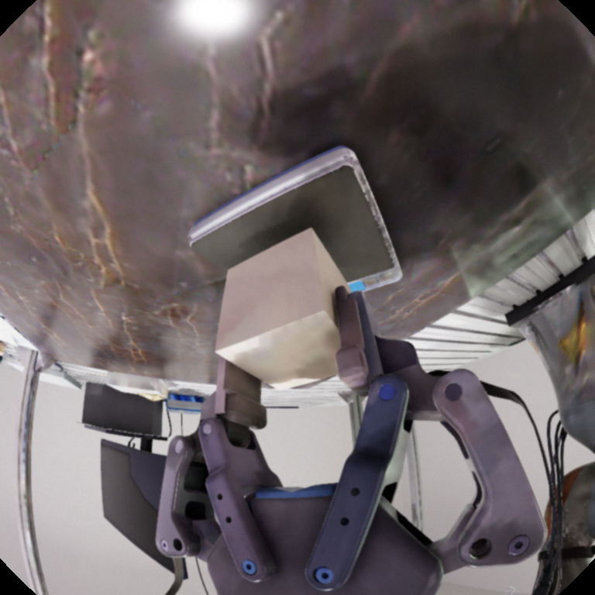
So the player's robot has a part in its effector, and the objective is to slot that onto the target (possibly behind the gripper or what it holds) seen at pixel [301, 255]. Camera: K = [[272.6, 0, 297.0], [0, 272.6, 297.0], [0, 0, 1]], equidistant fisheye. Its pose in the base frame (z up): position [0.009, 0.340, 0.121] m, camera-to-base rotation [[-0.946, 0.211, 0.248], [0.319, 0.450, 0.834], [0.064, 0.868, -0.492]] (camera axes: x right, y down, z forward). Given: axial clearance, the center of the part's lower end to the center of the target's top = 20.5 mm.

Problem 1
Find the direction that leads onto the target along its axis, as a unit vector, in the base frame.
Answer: [0.00, 0.00, -1.00]
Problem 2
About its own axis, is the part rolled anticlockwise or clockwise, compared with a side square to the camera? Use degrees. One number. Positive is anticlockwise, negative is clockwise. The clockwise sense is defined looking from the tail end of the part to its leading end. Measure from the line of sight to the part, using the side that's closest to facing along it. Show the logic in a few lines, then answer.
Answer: Across its leading end, its midline runs from (255, 295) to (333, 261)
Square to the camera, that would run from (246, 282) to (337, 276)
So it's rolled about 28° anticlockwise
Answer: 28
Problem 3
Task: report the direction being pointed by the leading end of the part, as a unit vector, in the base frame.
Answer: [0.06, 0.20, -0.98]
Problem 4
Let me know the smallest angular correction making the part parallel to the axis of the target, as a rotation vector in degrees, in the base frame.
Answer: [-11, 3, 0]
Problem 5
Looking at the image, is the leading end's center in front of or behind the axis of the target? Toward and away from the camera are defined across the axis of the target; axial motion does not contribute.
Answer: in front
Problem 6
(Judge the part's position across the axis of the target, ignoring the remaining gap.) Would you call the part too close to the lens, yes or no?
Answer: Yes
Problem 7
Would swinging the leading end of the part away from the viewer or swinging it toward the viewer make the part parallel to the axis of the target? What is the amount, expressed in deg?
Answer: toward, 12°
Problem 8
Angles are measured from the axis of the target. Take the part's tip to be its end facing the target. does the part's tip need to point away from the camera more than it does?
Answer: no
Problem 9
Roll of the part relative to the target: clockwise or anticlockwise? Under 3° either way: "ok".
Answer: ok
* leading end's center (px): (292, 279)
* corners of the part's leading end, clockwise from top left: (227, 269), (311, 226), (350, 288), (278, 317)
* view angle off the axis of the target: 52°
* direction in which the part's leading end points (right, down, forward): [-0.05, -0.75, 0.66]
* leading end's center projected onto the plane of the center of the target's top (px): (290, 250)
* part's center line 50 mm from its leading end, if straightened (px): (298, 369)
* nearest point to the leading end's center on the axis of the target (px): (304, 284)
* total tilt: 12°
